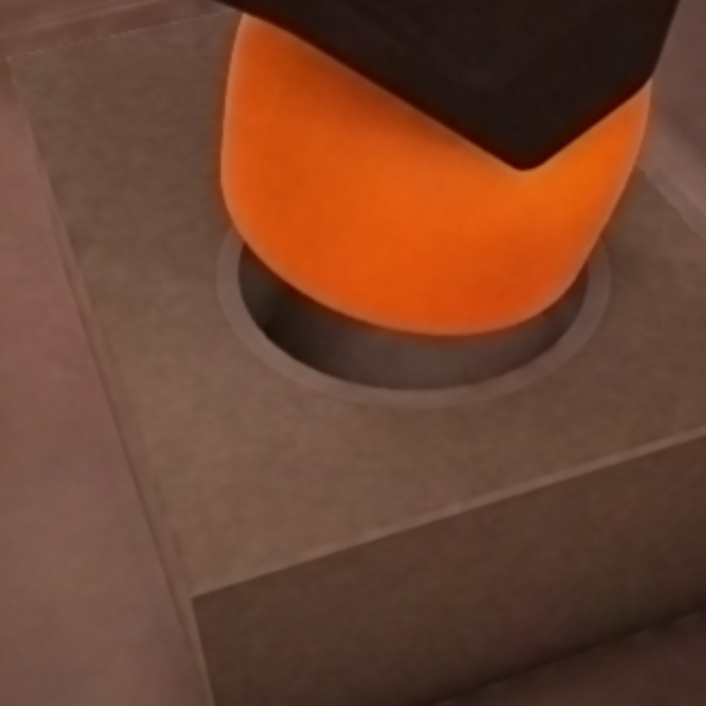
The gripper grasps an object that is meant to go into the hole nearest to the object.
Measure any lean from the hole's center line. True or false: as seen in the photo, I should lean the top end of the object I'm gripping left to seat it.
True
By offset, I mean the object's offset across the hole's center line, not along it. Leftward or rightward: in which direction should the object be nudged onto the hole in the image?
Rightward
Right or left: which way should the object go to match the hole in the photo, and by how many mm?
Right, 0.6 mm
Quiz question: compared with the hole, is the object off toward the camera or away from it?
Toward it
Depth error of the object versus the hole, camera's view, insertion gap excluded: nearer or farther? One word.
nearer
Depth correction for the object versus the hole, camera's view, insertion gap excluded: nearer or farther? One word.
farther
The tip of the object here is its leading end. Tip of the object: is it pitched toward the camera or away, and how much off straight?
Away, 4°
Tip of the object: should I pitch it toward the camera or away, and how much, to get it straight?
Toward, 4°
